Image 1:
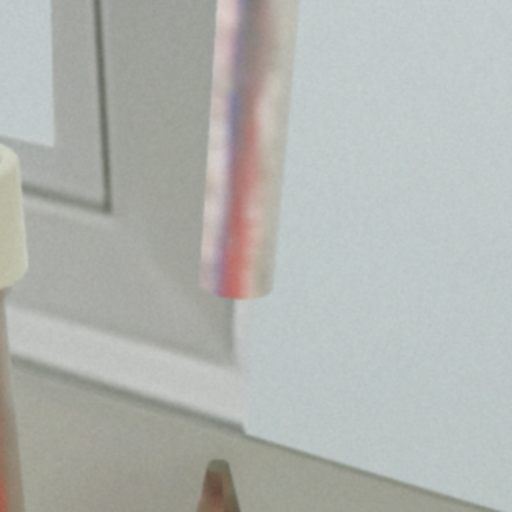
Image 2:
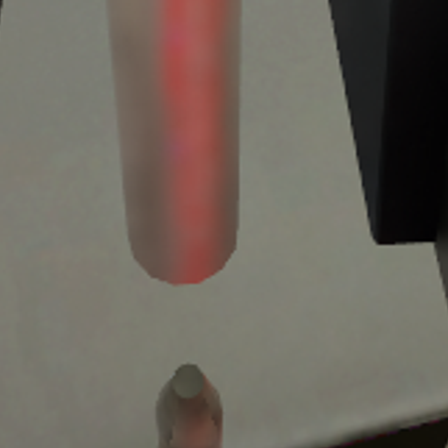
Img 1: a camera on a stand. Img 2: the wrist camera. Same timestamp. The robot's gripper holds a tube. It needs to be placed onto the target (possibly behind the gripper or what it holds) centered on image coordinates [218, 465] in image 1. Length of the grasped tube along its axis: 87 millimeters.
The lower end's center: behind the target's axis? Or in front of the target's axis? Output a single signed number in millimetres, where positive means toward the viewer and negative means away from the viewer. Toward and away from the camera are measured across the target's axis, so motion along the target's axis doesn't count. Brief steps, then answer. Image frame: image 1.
Image 1: lower end at (236, 284), target at (218, 465)
Image 2: lower end at (183, 229), target at (188, 380)
Let g be the gap along the axis, d the offset away from image 1's camera, and s the offset to the right in image 1
s ≈ 2.7 mm
In image 1 it looks 29.5 mm out along the axis: 0.81 g + 0.59 d = 29.5
In image 2 it looks -0.2 mm across the axis (right is positive): -0.61 d + 0.79 s = -0.2
Solving: g = 33.6 mm, d = 3.8 mm
Final answer: -3.8
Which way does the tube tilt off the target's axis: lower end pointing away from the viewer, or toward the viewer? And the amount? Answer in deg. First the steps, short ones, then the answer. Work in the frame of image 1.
Lower end at (236, 284)
30 mm back along its center line: (250, 104)
If it were straight, that would be at (239, 108)
The difference has a component of 5.7 px away from the viewer
At about 2.19 px/mm, that's 5.7 / 2.19 = 2.6 mm
Its tail end leans asin(2.6 / 30) = 5° that way, so its lower end points toward the viewer
Final answer: 5 deg toward
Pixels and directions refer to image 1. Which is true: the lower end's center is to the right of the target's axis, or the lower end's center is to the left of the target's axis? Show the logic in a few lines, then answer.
Lower end at (236, 284), target at (218, 465)
Gap along the axis ≈ 33.8 mm
Pushed straight on, it lands at (234, 453)
Its miss has a component of 15.5 px to the right
Scale that way ≈ 5.69 px/mm
Offset = 15.5 / 5.69 = 2.7 mm
Final answer: right
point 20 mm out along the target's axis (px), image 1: (219, 368)
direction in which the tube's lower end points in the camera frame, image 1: [-0.11, 0.90, 0.43]
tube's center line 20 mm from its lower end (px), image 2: (179, 123)
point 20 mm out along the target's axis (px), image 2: (186, 322)
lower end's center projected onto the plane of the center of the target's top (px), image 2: (186, 340)
